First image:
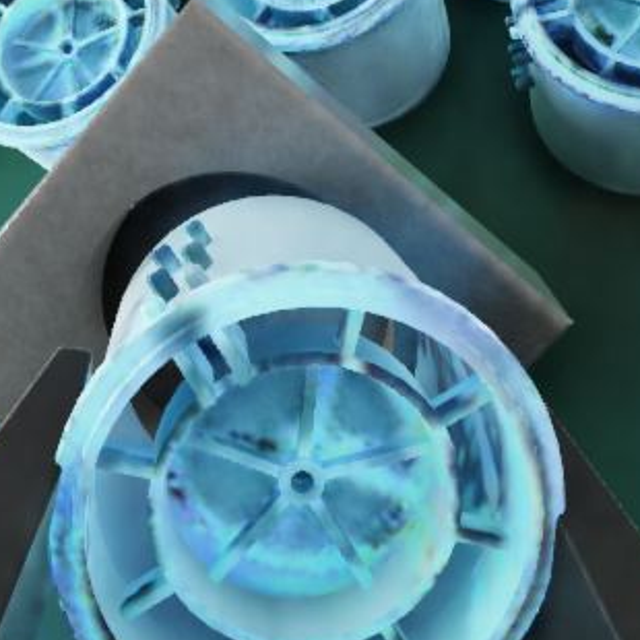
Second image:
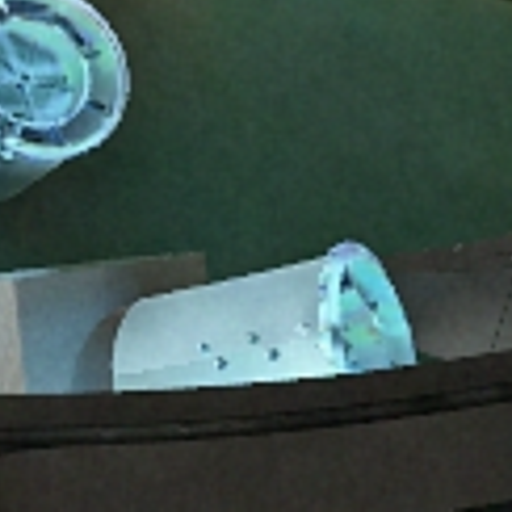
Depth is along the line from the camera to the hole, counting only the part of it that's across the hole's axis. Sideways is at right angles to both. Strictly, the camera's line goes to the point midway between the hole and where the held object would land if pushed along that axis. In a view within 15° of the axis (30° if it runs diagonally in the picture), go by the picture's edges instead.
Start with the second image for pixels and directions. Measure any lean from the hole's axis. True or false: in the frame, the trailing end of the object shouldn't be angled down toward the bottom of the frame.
False

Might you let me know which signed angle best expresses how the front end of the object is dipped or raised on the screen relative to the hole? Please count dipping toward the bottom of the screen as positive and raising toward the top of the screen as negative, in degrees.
+7.5°

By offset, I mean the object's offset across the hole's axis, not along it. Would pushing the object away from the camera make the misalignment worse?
Yes

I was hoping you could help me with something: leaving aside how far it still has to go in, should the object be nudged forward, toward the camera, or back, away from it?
forward

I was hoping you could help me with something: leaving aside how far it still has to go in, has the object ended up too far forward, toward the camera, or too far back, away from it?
back

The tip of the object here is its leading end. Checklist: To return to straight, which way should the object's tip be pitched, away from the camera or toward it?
The tip should be pitched 5.4° away from the camera.

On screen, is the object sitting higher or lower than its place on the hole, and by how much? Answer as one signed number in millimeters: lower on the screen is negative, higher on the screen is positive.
+4.1 mm

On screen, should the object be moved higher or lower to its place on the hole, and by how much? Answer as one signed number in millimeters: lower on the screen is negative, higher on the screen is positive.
-4.1 mm

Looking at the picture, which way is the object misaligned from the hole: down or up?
Up
